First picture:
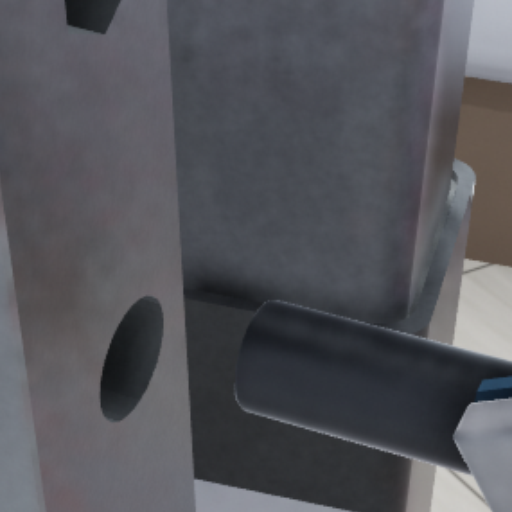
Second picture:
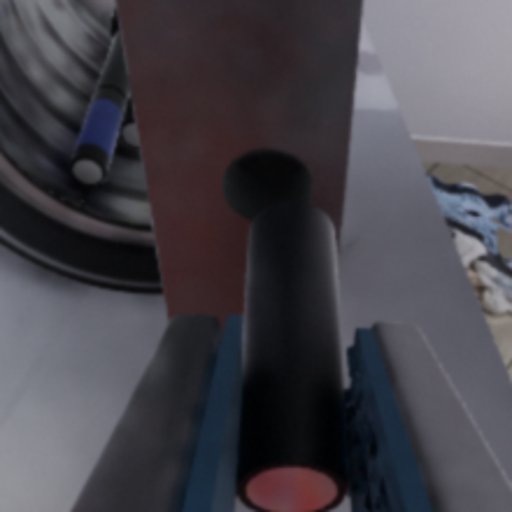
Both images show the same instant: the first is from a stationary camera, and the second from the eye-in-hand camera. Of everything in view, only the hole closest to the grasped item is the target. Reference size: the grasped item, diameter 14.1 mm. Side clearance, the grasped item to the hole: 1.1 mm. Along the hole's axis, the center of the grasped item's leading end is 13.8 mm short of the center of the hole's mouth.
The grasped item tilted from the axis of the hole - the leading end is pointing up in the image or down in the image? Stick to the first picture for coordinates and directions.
Down

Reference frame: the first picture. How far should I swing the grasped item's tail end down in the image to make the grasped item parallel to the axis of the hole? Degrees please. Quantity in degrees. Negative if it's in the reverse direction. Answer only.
1.7

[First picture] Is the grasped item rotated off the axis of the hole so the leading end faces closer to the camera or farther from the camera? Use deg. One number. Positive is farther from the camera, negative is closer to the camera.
0.6

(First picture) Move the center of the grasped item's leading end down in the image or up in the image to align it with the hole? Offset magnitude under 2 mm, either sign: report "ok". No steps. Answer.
Down

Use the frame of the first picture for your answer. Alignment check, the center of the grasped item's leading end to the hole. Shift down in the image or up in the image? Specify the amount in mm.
5.1 mm down

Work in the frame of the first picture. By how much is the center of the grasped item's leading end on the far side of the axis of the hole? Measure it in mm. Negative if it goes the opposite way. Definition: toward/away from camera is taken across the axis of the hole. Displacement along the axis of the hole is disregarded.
1.2
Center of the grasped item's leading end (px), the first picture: [246, 351]
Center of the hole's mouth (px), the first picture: [132, 358]
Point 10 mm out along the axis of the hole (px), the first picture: [204, 381]
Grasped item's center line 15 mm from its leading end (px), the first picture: [359, 382]
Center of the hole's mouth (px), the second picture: [267, 188]
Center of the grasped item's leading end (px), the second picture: [291, 228]
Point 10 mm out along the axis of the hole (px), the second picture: [265, 224]
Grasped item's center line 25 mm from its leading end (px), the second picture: [291, 338]
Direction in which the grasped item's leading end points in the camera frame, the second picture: [0.00, -0.76, 0.65]
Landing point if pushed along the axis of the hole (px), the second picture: [293, 177]
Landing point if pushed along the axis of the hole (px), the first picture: [148, 321]
